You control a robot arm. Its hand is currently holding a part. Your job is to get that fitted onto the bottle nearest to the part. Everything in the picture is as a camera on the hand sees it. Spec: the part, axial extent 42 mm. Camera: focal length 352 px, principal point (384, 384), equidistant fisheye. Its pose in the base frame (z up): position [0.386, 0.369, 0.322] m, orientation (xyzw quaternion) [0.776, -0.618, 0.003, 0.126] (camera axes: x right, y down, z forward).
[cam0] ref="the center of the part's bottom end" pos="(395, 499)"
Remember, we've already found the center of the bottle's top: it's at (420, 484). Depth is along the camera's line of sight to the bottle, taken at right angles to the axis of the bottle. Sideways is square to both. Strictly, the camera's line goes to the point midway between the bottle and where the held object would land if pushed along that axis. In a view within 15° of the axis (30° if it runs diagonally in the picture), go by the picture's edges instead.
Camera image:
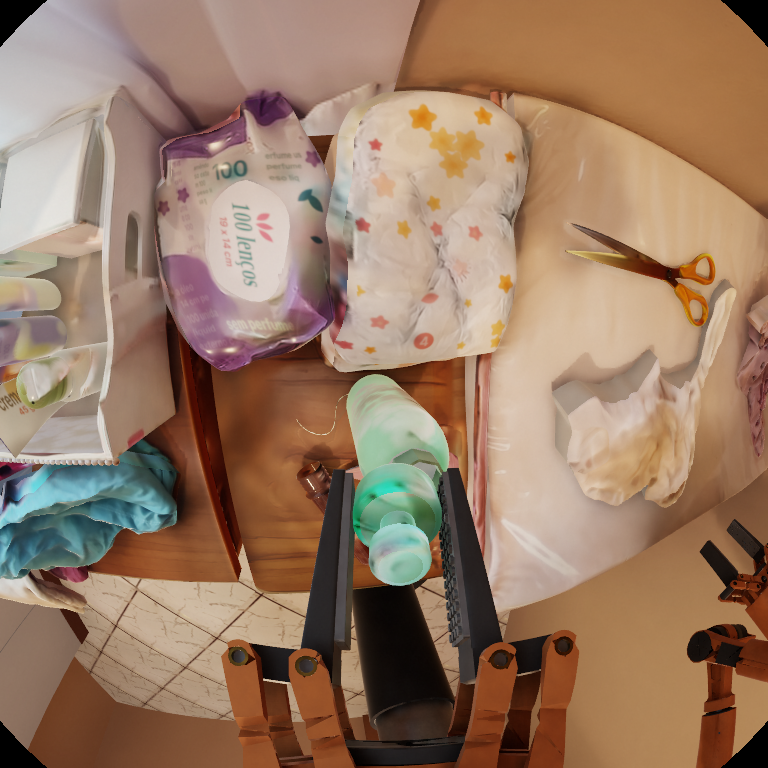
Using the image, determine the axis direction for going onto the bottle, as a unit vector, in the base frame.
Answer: [0.00, 0.00, -1.00]
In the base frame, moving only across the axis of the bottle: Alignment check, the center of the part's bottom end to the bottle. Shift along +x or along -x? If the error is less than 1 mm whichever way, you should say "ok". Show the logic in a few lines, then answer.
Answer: Move right ≈ 12.7 mm, along [0.61, -0.79, 0.00]
Move farther from the camera ≈ 14.7 mm, along [-0.79, -0.61, 0.00]
x: 12.7 × 0.61 + 14.7 × -0.79 = -3.9 mm
=> -x
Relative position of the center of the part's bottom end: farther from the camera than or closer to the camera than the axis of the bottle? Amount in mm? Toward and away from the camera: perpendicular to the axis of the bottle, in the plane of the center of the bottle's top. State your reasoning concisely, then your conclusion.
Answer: Leading end at (395, 499), bottle at (420, 484)
Gap along the axis ≈ 26.3 mm
Pushed straight on, it lands at (385, 472)
Its miss has a component of 26.3 px closer to the camera
Scale that way ≈ 1.79 px/mm
Offset = 26.3 / 1.79 = 14.7 mm
=> 14.7 mm closer
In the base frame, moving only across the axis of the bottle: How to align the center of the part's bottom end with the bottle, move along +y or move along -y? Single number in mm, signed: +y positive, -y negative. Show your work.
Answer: Move right ≈ 12.7 mm, along [0.61, -0.79, 0.00]
Move farther from the camera ≈ 14.7 mm, along [-0.79, -0.61, 0.00]
y: 12.7 × -0.79 + 14.7 × -0.61 = -19.0 mm
=> -19.0
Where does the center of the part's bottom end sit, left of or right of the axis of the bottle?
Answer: left
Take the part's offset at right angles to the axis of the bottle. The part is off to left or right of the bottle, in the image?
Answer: Left
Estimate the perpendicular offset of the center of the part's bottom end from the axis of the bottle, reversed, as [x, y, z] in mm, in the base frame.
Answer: [-4.0, -19.0, 0.0]
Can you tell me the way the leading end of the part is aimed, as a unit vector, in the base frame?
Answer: [0.05, -0.15, -0.99]
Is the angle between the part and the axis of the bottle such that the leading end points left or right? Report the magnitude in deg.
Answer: 9 degrees right
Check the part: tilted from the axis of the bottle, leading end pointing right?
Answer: yes
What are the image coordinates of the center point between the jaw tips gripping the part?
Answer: (396, 488)
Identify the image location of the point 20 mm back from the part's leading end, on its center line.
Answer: (397, 527)
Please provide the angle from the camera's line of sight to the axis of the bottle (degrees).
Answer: 31
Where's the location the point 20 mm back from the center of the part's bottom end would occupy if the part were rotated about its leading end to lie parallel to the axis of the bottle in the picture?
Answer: (406, 526)
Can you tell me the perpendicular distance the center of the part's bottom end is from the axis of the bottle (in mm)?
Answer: 19.4
